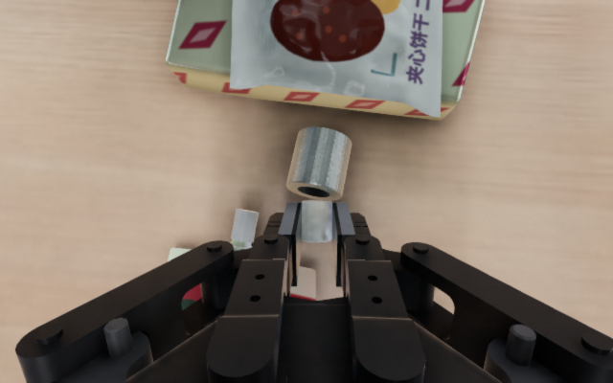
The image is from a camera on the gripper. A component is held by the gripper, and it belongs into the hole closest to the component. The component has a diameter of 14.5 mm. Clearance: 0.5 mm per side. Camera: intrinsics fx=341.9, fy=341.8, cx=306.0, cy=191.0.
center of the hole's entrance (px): (313, 192)
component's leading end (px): (316, 200)
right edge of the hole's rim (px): (330, 195)
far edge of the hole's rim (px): (312, 196)
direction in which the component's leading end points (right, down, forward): [0.01, -1.00, 0.00]
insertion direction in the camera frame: [0.20, -0.95, 0.25]
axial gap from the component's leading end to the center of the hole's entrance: 3 mm
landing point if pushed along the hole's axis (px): (318, 193)
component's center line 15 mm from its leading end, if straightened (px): (310, 231)

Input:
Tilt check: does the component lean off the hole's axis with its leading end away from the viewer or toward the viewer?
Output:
toward

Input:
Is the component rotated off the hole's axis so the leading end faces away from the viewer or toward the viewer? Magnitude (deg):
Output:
toward, 15.0 degrees

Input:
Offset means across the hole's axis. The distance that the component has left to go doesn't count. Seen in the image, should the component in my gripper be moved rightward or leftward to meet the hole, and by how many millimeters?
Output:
Leftward, 2 mm

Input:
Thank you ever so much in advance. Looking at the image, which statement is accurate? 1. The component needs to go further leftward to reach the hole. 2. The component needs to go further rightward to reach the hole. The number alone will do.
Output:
1
